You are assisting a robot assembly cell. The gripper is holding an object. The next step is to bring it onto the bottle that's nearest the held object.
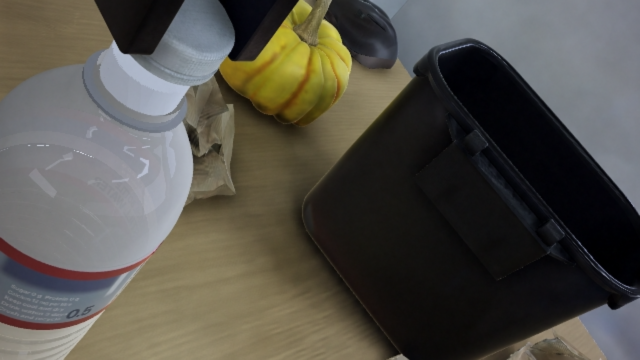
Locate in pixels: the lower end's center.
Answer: (167, 40)
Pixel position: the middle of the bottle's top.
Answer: (154, 60)
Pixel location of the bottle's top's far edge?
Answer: (167, 40)
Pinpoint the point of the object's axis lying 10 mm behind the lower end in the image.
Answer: (186, 15)
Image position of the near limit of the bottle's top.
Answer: (140, 83)
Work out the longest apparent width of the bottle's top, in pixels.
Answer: 89 px
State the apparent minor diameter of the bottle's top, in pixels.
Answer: 50 px
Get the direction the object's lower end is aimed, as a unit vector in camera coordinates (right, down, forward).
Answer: [-0.63, 0.48, 0.61]
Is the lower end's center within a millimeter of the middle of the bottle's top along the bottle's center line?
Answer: No
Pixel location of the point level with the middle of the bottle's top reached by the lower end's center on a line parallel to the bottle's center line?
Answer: (155, 61)
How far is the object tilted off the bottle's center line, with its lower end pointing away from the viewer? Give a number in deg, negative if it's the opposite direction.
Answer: 4
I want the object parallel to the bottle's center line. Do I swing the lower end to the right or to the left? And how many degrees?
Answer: Right, 4°
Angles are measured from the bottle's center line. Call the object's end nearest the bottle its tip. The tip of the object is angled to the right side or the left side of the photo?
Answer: It is angled to the left side.
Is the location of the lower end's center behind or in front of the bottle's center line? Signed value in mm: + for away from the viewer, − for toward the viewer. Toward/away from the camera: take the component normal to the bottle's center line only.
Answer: 0
